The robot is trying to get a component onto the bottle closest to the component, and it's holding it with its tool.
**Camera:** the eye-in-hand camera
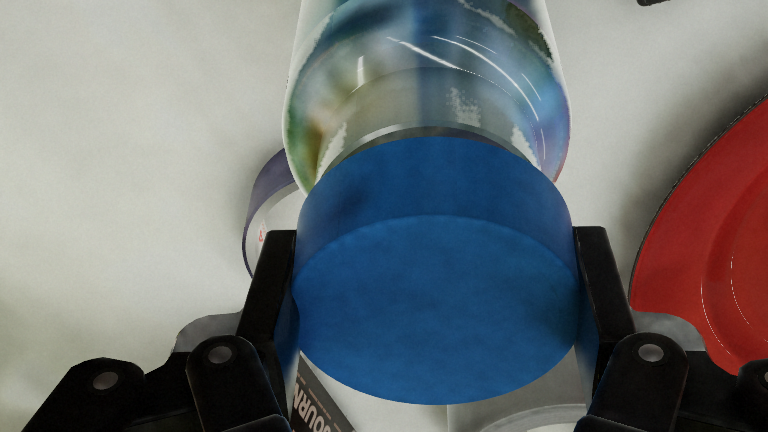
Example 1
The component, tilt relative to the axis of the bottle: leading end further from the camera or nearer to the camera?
Nearer
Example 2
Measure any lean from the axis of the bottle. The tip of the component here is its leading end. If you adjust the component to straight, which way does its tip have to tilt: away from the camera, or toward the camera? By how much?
Away from the camera, 3 degrees
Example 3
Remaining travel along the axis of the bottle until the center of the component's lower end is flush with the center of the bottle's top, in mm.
7.0 mm
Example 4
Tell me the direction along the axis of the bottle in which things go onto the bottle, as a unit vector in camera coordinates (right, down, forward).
[0.01, -0.65, 0.76]
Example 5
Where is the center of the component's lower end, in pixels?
(433, 242)
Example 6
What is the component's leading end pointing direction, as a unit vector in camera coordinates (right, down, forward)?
[0.04, -0.70, 0.72]
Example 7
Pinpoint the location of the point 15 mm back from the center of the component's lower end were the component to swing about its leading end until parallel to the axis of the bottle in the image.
(435, 291)
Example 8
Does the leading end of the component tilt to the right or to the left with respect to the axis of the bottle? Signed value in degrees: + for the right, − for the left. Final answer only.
1
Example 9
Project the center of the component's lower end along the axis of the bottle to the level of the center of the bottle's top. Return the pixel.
(432, 221)
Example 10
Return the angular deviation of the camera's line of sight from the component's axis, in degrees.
46
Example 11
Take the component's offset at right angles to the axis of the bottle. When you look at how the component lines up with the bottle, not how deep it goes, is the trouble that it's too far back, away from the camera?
Yes
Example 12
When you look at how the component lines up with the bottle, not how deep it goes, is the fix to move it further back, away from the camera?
No
